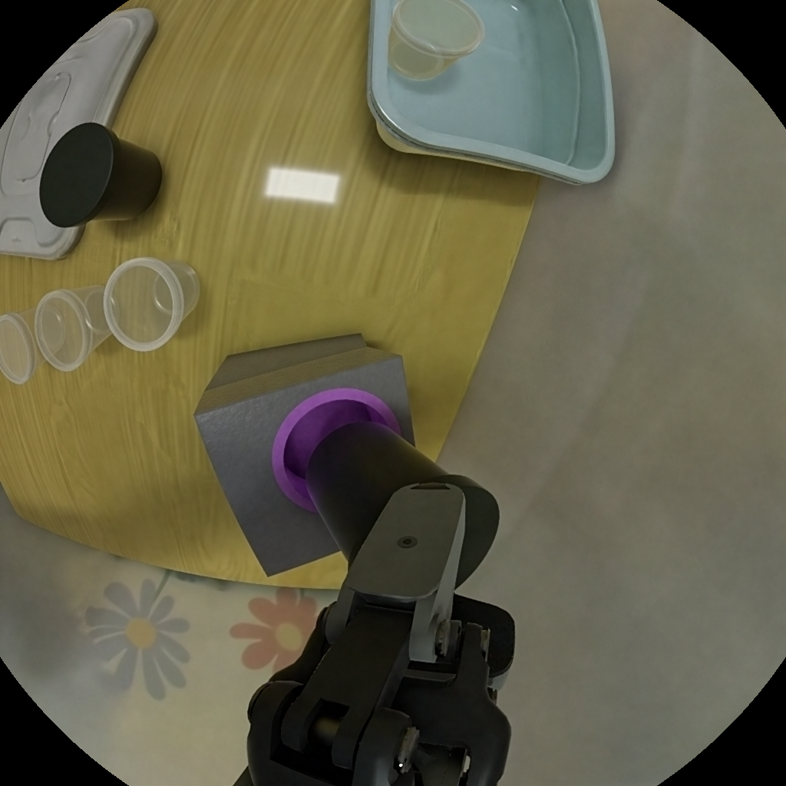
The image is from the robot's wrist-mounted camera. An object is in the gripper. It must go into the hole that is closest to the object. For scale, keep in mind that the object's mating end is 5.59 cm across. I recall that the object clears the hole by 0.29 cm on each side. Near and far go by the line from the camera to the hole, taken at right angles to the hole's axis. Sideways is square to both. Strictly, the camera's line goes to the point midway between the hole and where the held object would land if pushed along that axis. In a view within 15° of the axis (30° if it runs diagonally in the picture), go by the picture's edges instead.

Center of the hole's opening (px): [340, 455]
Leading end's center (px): [355, 468]
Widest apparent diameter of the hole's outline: 114 px
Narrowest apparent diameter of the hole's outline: 100 px
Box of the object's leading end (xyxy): [305, 420, 400, 511]
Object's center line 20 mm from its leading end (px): [372, 487]
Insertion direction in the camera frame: [-0.44, -0.22, 0.87]
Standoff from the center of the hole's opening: 6.7 mm
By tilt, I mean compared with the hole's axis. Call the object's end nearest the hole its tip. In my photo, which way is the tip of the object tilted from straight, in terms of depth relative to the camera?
Toward the camera
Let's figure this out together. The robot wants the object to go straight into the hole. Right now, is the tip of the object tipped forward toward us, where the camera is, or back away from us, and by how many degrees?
Forward toward us, 5 degrees.
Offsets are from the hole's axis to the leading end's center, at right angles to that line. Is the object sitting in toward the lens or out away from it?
out
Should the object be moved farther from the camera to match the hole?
No
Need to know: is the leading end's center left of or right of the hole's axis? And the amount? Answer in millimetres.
1.7 mm right
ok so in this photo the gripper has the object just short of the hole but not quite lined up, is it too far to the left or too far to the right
too far to the right
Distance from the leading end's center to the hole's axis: 8.1 mm
